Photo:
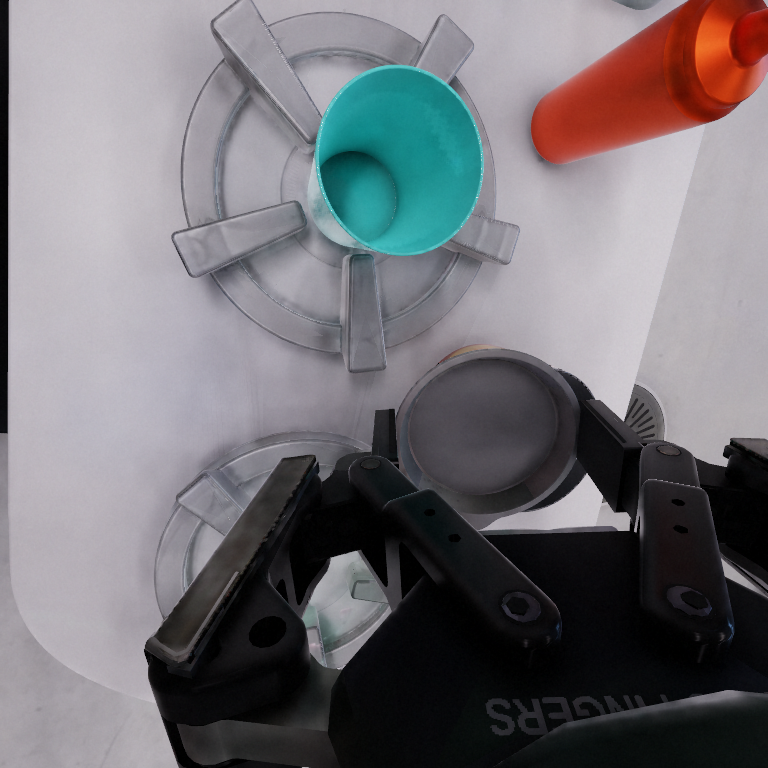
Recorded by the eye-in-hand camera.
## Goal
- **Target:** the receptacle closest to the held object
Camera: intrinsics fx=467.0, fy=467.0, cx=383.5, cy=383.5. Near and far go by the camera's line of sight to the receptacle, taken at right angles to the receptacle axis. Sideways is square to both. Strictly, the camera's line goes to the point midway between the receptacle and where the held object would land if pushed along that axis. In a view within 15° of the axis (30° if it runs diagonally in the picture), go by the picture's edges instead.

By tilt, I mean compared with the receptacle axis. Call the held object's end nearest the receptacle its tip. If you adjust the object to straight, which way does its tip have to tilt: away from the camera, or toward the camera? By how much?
Toward the camera, 8 degrees

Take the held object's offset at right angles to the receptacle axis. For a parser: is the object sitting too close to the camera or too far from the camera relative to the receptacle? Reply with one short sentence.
It is too close to the camera.

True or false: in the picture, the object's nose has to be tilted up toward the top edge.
False

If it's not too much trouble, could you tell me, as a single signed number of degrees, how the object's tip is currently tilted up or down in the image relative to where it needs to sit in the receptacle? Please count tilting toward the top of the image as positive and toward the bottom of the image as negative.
+14°

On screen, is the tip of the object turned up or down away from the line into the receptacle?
up
